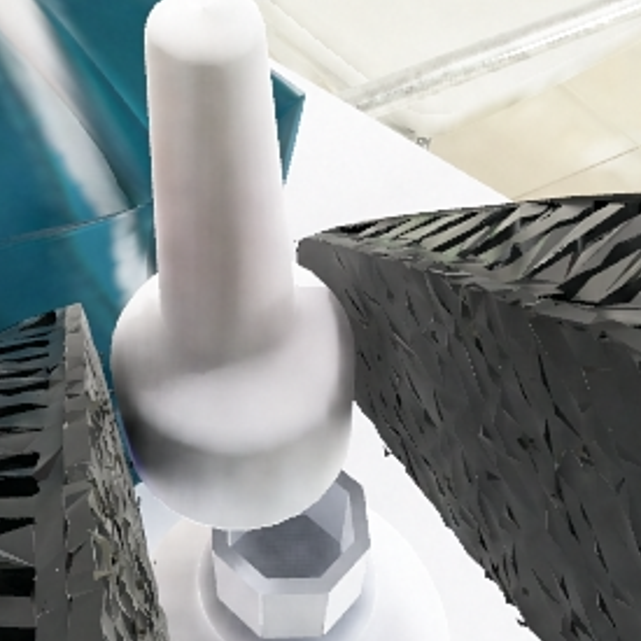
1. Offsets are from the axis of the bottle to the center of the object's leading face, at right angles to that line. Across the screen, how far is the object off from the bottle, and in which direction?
4 mm to the left

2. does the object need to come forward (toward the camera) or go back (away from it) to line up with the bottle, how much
forward, 6 mm
